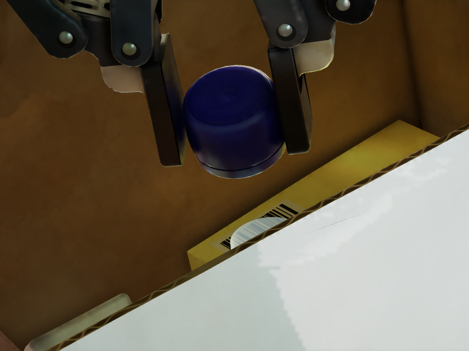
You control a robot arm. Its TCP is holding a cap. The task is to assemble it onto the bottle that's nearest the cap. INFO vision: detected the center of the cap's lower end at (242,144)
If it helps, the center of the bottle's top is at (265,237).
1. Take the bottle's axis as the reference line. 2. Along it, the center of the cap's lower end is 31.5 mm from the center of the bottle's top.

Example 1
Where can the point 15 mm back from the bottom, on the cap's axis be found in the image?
(232,111)
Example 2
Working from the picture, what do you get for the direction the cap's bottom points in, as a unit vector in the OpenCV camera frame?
[0.20, 0.65, 0.73]
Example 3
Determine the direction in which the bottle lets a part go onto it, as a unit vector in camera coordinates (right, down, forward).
[0.17, 0.83, 0.54]
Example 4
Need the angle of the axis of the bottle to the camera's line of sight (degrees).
55
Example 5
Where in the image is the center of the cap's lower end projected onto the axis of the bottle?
(248,155)
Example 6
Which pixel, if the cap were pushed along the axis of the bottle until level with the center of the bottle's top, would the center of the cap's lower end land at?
(258,224)
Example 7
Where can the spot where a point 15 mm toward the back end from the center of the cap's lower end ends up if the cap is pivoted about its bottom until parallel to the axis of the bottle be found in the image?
(233,103)
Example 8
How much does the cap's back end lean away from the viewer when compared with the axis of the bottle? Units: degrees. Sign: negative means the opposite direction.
-15
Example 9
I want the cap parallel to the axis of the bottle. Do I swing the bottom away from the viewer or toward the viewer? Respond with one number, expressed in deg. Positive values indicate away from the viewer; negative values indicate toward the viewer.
-15
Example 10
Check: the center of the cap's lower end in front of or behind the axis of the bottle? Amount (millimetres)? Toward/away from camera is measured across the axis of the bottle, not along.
7.6 mm behind
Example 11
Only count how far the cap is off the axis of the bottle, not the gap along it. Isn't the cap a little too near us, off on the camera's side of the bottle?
No
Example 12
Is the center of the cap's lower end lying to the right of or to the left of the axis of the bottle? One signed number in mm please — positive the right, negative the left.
-1.2
